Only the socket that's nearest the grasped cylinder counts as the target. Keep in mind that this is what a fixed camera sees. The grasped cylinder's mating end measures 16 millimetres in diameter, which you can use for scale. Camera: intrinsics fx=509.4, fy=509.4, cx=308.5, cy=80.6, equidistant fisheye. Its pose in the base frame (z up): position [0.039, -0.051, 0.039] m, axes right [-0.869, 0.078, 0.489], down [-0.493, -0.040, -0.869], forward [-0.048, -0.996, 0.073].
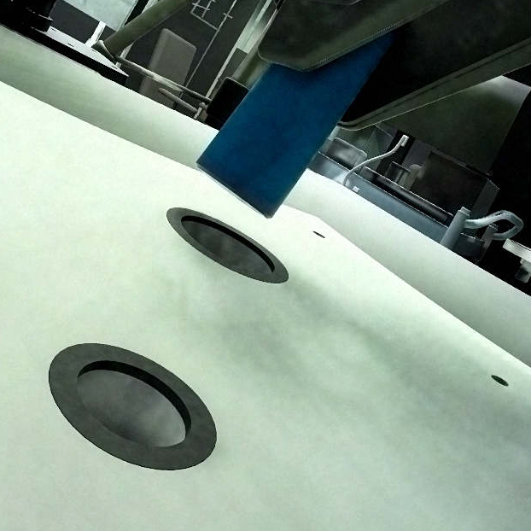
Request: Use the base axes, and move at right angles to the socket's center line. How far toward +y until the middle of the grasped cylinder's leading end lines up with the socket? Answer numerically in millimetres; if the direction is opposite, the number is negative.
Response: 5.2

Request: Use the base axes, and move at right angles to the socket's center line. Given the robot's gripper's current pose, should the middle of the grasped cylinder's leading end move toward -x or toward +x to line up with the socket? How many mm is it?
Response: -x, 3.4 mm

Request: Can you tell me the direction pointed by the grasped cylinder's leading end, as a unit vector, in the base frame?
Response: [0.13, 0.22, -0.97]

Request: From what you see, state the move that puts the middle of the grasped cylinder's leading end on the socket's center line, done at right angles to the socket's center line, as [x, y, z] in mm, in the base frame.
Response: [-3.4, 5.2, 0.0]

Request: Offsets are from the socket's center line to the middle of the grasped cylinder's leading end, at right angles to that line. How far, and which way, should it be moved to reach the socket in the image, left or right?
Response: 3.6 mm right

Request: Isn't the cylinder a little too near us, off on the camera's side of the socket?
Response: No

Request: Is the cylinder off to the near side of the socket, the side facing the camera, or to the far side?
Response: far

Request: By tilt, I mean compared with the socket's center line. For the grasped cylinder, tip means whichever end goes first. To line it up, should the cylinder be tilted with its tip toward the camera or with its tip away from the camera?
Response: Tilt it 13° with its tip away from the camera.

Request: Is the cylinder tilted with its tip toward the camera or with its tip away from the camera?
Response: It's tilted 13° with its tip toward the camera.
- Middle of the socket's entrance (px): (228, 243)
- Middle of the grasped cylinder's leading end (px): (231, 193)
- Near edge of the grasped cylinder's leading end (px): (232, 192)
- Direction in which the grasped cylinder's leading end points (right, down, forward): [-0.57, 0.77, -0.30]
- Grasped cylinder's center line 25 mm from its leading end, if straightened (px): (303, 64)
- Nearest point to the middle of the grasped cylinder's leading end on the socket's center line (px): (247, 209)
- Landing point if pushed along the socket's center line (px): (213, 226)
